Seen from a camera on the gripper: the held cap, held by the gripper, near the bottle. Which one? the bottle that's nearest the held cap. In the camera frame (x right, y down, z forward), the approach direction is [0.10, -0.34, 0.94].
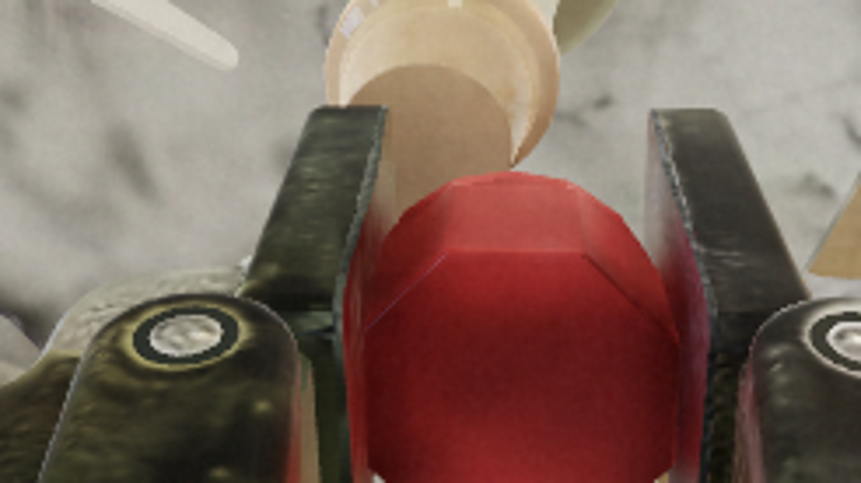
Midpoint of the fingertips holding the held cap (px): (512, 208)
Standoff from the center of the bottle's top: 27.7 mm
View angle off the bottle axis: 24°
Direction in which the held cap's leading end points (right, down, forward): [0.04, -0.27, 0.96]
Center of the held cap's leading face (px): (511, 309)
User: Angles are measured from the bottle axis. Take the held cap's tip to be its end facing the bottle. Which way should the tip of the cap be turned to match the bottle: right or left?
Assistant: Right
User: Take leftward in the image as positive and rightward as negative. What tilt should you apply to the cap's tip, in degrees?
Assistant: -3°
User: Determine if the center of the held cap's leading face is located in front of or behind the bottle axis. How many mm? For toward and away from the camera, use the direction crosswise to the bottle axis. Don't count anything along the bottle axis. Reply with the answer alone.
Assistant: 0.4 mm behind
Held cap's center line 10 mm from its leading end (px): (513, 370)
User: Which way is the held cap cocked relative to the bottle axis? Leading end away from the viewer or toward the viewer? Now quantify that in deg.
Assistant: 5° away
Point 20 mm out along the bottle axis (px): (400, 240)
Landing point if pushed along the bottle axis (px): (523, 167)
